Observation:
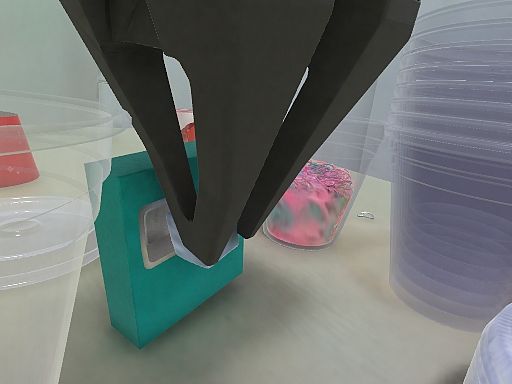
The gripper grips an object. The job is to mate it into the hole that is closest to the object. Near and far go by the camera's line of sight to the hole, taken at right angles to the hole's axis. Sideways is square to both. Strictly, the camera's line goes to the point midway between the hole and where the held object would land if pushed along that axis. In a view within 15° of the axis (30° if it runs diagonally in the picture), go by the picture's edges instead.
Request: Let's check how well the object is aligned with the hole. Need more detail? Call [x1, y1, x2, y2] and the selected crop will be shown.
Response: [90, 120, 250, 280]
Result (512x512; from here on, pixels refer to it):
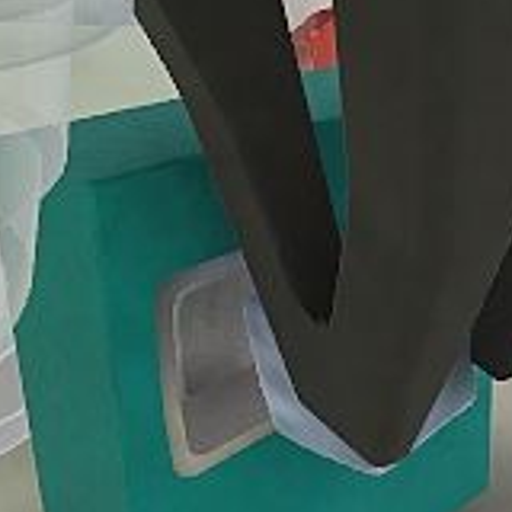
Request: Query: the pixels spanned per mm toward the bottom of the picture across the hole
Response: 9.1
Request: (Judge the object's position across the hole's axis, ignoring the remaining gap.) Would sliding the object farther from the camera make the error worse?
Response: Yes
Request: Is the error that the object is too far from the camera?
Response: Yes
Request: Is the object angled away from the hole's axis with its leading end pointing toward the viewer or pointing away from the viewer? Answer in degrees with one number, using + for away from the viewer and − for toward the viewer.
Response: 3
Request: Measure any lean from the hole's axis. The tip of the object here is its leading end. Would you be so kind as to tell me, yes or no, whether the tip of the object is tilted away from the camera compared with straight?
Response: Yes
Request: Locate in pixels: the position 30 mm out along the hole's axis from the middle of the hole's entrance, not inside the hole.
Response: (463, 442)
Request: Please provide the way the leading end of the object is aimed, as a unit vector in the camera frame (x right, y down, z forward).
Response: [-0.79, -0.21, 0.58]
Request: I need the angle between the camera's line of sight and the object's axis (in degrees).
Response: 45
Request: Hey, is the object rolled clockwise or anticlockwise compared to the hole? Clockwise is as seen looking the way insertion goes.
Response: anticlockwise
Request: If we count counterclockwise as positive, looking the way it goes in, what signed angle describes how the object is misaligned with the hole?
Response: 7°
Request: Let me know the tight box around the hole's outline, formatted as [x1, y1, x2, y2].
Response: [168, 234, 331, 464]
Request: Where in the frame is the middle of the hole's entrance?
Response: (258, 345)
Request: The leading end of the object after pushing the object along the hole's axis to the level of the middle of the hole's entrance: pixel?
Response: (297, 322)
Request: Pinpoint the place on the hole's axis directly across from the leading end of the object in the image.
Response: (274, 352)
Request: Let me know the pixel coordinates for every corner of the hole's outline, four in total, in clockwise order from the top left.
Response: (168, 293), (325, 234), (331, 387), (186, 464)
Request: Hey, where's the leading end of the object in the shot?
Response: (312, 328)
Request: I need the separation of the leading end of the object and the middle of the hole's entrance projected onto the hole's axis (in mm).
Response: 2.6
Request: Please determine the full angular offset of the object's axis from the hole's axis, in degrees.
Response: 4
